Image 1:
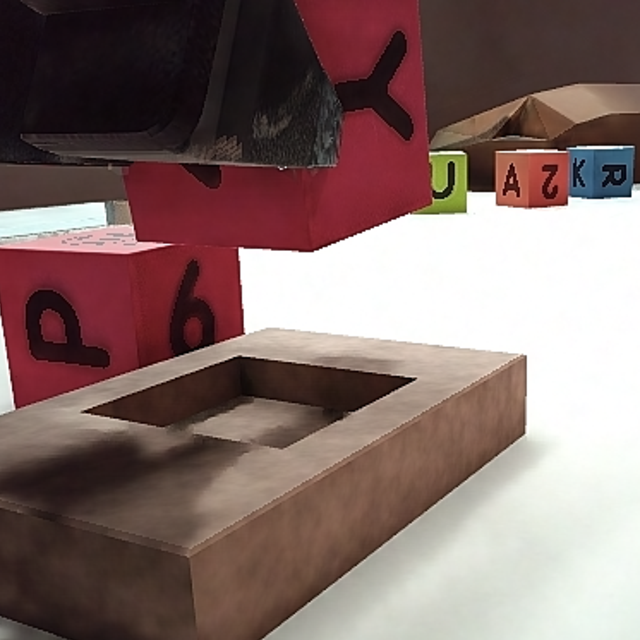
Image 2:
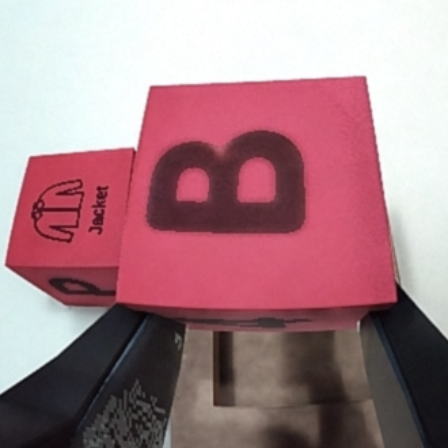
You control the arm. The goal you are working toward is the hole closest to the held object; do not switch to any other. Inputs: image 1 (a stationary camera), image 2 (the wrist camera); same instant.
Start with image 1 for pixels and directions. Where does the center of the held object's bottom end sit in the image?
x=289, y=223
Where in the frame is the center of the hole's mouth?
x=257, y=394
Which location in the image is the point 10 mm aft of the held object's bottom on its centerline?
x=283, y=180
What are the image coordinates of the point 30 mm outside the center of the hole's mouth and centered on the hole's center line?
x=247, y=265
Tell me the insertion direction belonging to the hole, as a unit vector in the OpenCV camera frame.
[0.02, 0.95, 0.31]
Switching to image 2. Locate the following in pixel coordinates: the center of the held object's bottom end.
x=274, y=249
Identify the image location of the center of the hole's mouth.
x=290, y=331
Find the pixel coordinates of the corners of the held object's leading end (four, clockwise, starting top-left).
x=197, y=176, x=352, y=170, x=367, y=327, x=187, y=330
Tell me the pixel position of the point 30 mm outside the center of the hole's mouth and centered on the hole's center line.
x=284, y=313
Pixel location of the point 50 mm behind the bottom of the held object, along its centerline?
x=251, y=180
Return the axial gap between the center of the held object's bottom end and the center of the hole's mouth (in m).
0.0374 m
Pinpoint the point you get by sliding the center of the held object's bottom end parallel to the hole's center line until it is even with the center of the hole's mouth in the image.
x=283, y=285
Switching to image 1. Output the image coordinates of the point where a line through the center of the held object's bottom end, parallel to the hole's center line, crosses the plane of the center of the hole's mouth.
x=298, y=374
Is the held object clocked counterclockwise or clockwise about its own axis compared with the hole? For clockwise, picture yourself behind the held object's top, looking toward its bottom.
clockwise
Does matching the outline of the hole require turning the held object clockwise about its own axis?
no
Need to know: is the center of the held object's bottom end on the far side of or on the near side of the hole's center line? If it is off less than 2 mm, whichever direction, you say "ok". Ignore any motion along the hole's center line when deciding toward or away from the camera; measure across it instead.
far side
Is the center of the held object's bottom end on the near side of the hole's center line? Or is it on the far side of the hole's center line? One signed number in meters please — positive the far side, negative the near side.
0.0154
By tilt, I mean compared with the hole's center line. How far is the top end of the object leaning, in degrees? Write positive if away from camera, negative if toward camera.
-4°
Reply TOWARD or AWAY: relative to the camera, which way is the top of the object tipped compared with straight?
TOWARD
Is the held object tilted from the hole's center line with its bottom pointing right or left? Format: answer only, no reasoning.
right
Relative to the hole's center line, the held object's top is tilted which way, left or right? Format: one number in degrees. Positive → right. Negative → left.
-4
